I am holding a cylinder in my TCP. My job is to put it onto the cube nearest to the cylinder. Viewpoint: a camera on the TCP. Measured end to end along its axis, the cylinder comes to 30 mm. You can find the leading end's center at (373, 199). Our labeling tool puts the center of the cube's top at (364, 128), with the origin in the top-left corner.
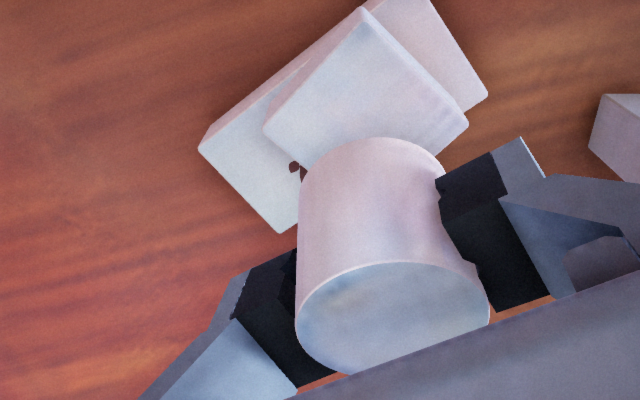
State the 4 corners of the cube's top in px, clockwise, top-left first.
(364, 15), (473, 125), (364, 219), (257, 131)

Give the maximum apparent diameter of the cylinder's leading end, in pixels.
151 px

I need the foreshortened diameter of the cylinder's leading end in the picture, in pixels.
114 px

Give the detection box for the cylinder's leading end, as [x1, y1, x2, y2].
[298, 136, 448, 251]

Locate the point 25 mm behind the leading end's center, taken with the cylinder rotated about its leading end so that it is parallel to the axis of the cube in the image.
(384, 280)

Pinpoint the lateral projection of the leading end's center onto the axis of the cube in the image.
(366, 144)

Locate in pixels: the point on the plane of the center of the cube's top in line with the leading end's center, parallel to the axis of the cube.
(370, 180)

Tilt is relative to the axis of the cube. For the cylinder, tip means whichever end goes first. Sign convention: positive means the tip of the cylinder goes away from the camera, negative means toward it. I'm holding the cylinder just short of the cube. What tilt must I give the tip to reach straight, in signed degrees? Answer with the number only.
11

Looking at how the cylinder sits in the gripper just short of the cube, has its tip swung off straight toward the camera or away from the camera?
Its tip has swung 11° toward the camera.

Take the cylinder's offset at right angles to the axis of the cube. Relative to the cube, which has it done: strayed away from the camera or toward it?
away
